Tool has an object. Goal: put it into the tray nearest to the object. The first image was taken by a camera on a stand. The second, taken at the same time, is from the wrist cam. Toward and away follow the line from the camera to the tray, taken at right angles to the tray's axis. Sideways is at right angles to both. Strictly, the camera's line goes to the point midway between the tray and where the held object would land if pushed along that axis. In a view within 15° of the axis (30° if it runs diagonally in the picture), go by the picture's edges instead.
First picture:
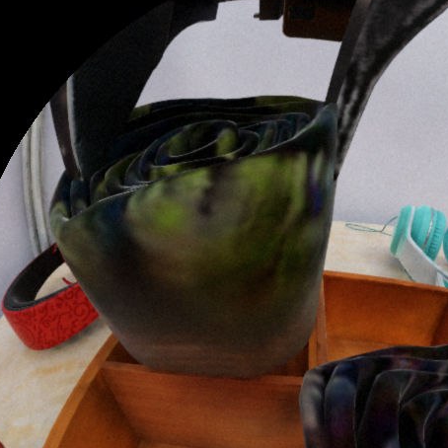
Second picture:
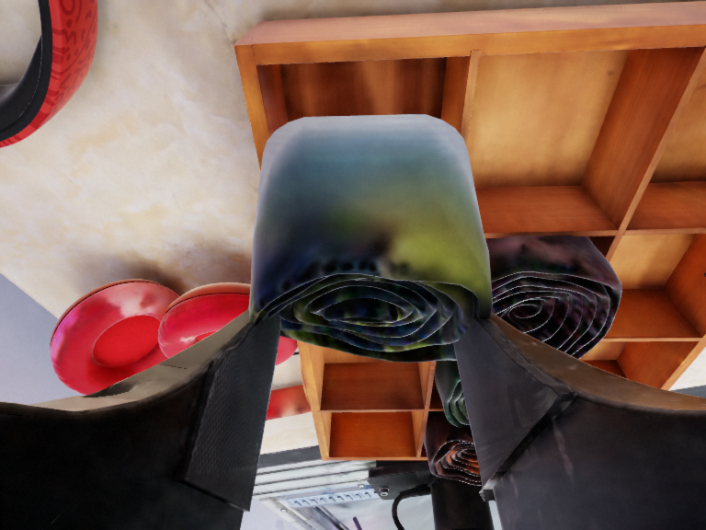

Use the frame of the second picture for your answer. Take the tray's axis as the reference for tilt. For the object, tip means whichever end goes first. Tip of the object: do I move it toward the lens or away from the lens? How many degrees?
Away from the lens, 20.8°

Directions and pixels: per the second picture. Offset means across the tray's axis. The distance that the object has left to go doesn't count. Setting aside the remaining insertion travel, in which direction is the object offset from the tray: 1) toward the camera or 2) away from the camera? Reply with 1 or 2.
2

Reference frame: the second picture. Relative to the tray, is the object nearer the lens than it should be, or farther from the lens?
Farther
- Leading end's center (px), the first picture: [219, 281]
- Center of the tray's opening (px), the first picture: [226, 305]
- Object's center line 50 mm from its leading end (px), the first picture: [198, 160]
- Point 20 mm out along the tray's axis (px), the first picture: [223, 262]
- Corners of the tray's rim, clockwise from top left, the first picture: [180, 267], [317, 273], [319, 377], [103, 361]
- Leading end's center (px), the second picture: [364, 189]
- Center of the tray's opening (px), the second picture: [364, 161]
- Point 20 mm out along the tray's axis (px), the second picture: [365, 183]
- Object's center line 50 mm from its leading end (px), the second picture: [364, 297]
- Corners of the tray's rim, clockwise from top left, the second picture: [255, 64], [471, 55], [447, 234], [287, 238]
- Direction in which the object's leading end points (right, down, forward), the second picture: [0.01, -0.88, 0.48]
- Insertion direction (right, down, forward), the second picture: [0.02, -0.65, 0.76]
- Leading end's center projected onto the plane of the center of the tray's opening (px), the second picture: [364, 173]
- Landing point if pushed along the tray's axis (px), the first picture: [221, 312]

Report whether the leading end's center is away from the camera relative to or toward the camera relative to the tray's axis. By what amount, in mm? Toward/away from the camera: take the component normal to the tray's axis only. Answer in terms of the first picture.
Toward, 5.5 mm

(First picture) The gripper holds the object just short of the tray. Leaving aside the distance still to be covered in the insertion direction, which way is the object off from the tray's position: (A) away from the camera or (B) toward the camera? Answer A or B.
B
